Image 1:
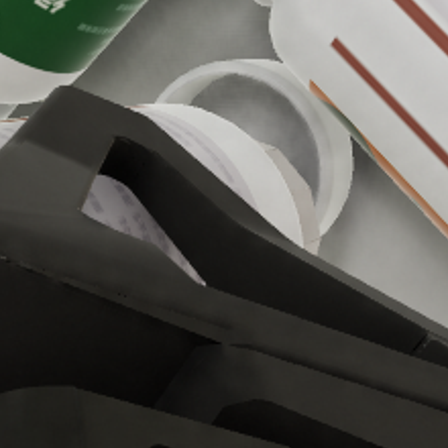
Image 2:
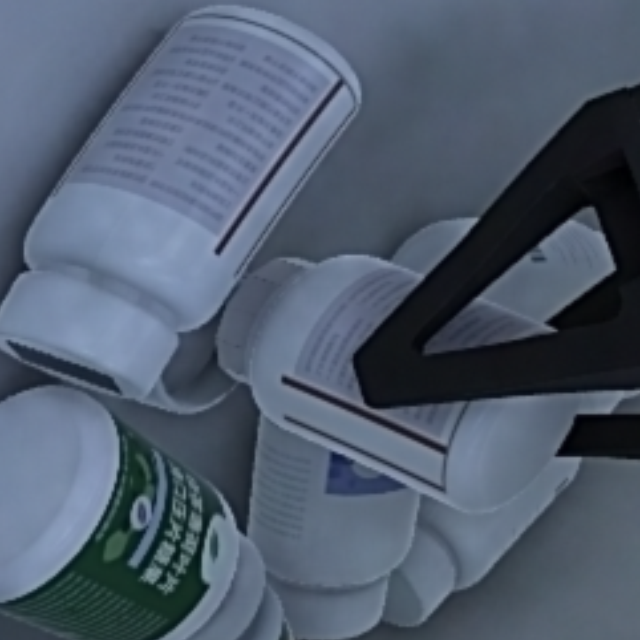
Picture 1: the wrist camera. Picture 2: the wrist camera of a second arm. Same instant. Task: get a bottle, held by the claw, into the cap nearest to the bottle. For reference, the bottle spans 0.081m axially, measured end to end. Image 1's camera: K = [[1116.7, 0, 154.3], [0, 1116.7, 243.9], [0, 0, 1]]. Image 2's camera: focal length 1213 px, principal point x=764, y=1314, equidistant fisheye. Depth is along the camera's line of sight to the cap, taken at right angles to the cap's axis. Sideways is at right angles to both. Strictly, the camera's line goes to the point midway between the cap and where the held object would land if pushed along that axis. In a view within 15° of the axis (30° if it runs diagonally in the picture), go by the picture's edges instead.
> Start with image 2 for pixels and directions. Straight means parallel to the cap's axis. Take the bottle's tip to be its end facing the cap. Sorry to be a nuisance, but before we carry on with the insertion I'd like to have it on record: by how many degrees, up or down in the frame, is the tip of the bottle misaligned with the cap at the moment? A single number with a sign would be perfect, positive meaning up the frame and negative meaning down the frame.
+6°

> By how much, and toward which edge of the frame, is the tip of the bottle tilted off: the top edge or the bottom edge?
6° toward the top edge

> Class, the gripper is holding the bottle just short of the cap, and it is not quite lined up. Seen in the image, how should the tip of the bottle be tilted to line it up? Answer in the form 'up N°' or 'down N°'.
down 6°

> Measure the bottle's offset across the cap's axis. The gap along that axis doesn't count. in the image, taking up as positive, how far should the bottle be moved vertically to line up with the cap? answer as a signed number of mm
-9 mm
